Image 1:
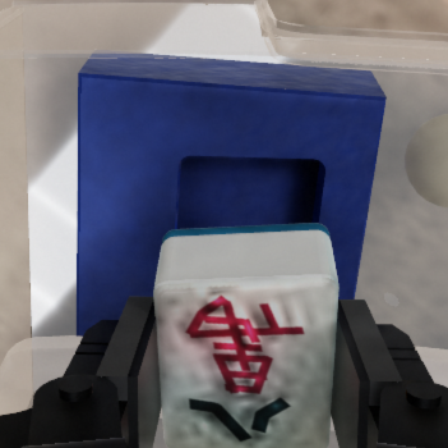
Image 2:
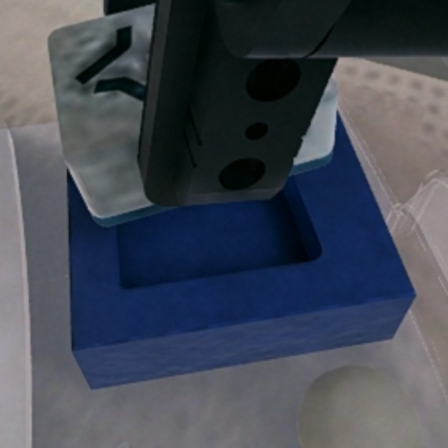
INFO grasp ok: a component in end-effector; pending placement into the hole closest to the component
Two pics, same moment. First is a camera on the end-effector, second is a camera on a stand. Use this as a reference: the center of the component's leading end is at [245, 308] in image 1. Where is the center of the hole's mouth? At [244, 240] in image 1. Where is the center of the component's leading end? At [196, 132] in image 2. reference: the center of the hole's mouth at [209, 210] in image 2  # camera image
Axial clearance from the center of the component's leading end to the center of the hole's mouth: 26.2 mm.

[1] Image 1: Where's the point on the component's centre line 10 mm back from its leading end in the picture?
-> [245, 340]
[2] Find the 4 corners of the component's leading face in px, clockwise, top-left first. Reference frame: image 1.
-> [161, 220], [329, 220], [321, 387], [172, 385]
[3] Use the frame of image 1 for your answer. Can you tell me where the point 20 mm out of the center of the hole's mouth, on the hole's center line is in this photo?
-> [245, 284]
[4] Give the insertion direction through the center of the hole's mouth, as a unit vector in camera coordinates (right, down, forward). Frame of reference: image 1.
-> [0.03, -0.35, 0.94]
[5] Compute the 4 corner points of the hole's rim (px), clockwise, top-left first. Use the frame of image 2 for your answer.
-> [105, 167], [286, 143], [324, 258], [115, 291]
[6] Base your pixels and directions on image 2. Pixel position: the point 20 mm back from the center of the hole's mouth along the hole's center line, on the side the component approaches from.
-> [207, 151]
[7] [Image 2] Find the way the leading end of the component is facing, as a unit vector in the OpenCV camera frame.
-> [0.11, 0.58, 0.81]
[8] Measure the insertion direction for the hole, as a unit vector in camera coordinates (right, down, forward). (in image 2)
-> [0.01, 0.60, 0.80]
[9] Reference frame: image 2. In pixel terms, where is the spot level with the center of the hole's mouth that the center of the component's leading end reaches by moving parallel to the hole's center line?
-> [200, 212]
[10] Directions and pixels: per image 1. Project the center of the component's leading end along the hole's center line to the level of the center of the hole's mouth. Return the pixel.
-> [245, 248]
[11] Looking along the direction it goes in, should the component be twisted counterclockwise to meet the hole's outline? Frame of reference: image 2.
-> No.
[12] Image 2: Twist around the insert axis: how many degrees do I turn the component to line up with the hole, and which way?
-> 5°, clockwise
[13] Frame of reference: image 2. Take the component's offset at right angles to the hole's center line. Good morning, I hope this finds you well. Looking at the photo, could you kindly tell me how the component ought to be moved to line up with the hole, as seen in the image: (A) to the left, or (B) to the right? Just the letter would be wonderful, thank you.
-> B
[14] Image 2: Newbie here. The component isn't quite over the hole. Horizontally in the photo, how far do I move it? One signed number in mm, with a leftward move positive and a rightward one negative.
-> -2 mm
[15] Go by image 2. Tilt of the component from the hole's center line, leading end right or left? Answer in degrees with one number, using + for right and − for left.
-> 6
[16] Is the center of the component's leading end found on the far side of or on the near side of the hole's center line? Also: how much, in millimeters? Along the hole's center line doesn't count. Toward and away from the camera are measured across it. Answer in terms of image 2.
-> 1 mm to the near side
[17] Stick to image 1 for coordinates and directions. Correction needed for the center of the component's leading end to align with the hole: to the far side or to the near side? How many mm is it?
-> 2 mm to the near side
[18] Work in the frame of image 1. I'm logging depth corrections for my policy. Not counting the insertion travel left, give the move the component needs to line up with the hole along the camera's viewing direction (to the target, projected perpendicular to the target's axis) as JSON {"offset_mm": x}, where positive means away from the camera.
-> {"offset_mm": -2}
